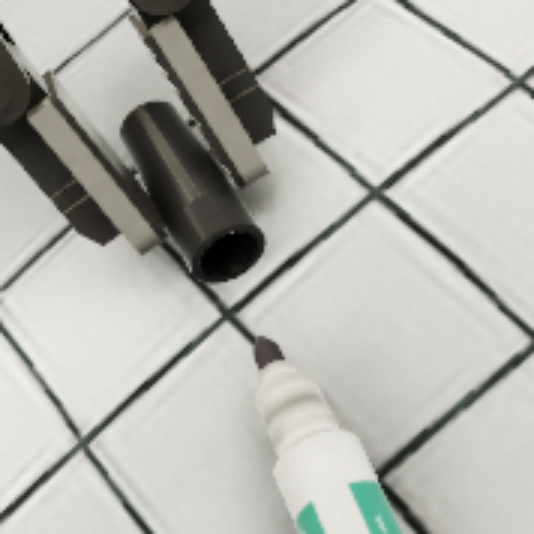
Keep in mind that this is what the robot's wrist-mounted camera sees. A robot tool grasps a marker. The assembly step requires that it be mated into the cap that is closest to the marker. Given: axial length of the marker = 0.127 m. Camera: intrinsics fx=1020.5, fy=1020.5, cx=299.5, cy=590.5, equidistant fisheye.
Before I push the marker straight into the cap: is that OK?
Not yet. Swing the marker's tail end 4 degrees to the right, pivoting on its leading end. Shift the marker 2.9 mm to the right and 5.3 mm away from the viewer. Then slide it straight in.

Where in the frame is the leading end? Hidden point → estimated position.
(259, 337)

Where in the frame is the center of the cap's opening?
(229, 255)

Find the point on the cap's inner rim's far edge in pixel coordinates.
(238, 271)

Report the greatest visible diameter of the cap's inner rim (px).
63 px

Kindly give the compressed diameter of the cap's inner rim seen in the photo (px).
39 px

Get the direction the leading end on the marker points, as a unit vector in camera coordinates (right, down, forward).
[-0.37, -0.86, 0.35]

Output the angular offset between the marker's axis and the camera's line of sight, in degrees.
56 degrees

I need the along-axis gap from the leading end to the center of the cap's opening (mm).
23.5 mm

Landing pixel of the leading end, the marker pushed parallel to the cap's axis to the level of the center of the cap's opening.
(206, 248)

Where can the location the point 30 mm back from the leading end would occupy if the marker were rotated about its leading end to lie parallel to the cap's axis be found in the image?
(337, 471)
